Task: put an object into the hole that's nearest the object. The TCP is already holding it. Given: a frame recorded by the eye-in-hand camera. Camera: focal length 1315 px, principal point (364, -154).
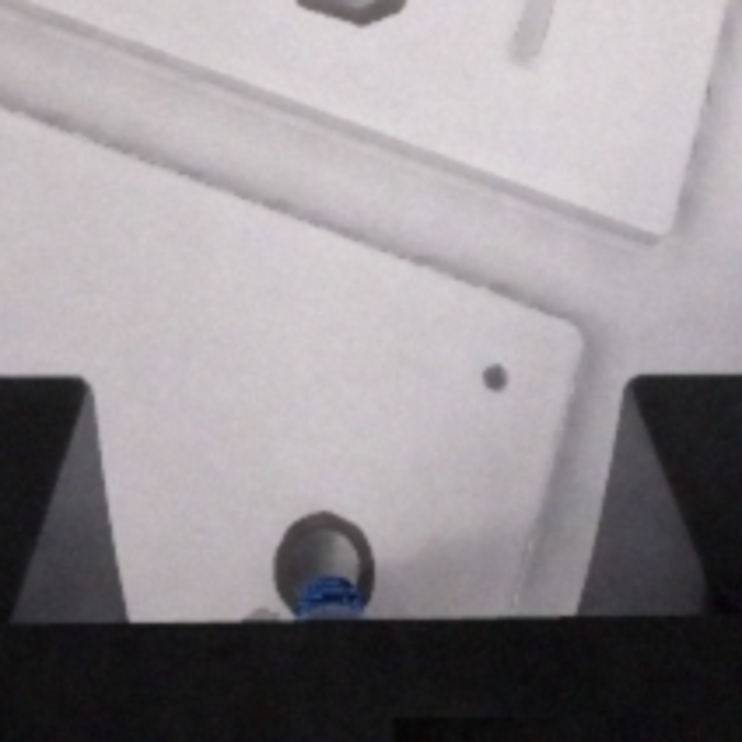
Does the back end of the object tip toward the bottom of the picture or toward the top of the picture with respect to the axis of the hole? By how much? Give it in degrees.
Unclear from this view: probably between 0° and 39° down. A closer look or another angle would help.
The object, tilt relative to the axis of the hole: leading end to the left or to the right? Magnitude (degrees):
Can't tell exactly from this view: probably between 35° left and 9° right. A closer look or another angle would help.
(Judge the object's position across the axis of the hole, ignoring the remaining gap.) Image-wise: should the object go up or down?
Up
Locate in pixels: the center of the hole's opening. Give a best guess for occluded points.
(324, 569)
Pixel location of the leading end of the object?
(330, 611)
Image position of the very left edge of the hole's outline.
(289, 569)
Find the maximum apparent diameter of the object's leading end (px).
75 px
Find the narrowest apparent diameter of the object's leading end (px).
68 px
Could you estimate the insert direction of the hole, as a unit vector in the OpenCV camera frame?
[-0.06, 0.42, 0.90]
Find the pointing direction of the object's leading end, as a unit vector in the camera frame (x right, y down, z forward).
[-0.03, 0.25, 0.97]
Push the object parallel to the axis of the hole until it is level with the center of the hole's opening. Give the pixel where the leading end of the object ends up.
(329, 609)
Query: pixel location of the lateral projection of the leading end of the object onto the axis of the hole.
(325, 570)
